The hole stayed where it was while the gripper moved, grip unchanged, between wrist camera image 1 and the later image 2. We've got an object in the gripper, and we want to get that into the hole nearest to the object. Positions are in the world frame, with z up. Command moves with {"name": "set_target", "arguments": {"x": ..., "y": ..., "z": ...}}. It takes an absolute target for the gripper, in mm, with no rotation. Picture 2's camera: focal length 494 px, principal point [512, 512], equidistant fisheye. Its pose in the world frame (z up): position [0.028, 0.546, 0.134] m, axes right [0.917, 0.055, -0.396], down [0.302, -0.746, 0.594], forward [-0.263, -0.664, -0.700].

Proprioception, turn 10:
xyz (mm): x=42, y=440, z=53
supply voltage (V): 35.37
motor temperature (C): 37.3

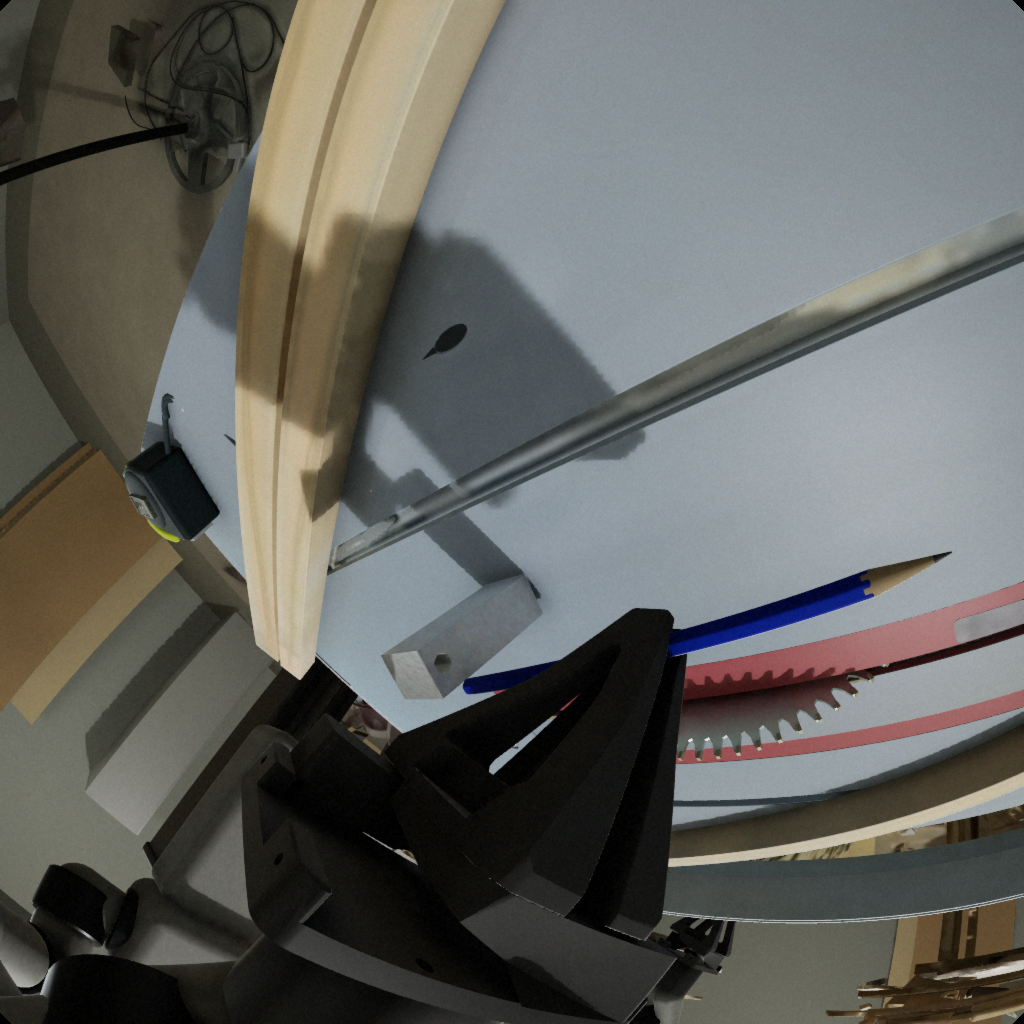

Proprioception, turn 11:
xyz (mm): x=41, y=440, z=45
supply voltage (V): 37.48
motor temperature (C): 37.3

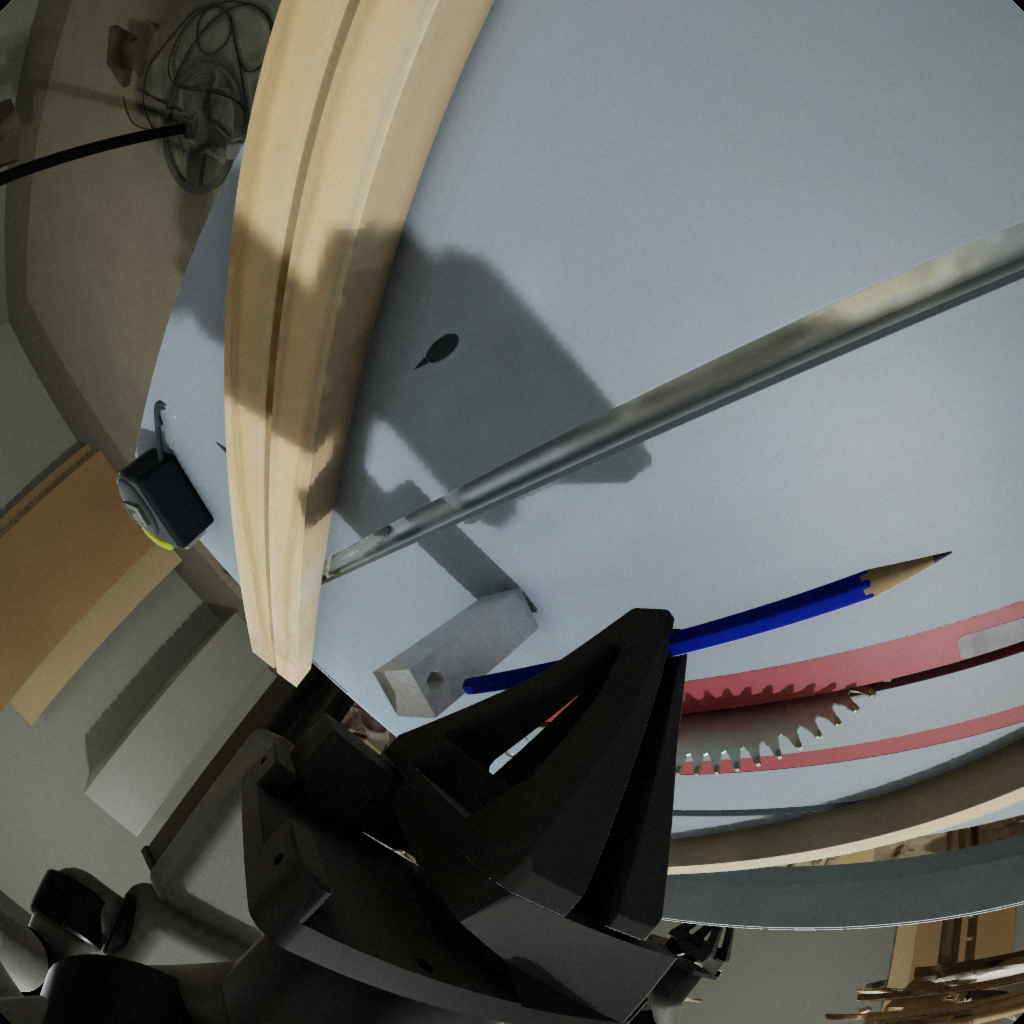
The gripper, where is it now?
x=41, y=440, z=45
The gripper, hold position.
{"name": "set_target", "arguments": {"x": 41, "y": 440, "z": 45}}
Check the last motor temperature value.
37.3 C
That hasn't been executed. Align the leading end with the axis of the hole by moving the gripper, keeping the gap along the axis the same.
{"name": "set_target", "arguments": {"x": 35, "y": 446, "z": 49}}
